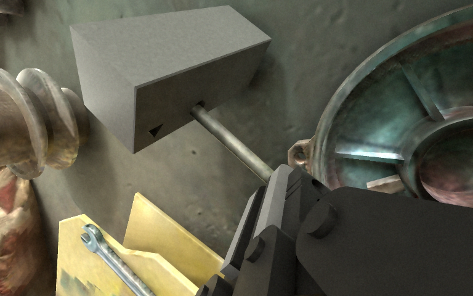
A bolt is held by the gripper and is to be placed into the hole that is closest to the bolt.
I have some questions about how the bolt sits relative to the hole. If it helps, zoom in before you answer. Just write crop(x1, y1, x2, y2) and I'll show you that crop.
crop(150, 70, 250, 170)
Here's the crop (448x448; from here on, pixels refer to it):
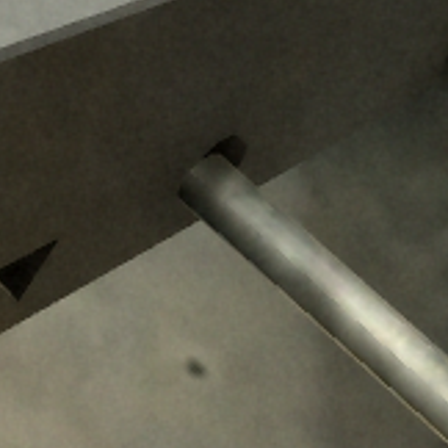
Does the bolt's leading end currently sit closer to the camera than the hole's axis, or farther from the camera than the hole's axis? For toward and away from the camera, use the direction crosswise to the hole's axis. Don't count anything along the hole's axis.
Closer
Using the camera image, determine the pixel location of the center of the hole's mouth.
(216, 168)
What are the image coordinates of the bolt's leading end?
(199, 177)
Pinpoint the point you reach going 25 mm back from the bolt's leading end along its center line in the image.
(398, 354)
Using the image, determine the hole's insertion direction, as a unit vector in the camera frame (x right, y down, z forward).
[-0.73, -0.66, 0.16]
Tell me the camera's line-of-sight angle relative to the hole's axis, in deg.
67°
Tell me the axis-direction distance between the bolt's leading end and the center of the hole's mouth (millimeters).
1.3 mm
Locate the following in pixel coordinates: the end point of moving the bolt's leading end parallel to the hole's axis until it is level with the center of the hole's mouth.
(190, 168)
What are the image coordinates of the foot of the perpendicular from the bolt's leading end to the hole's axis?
(225, 177)
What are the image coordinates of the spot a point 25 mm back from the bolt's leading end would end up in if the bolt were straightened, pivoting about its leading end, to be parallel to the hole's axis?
(395, 355)
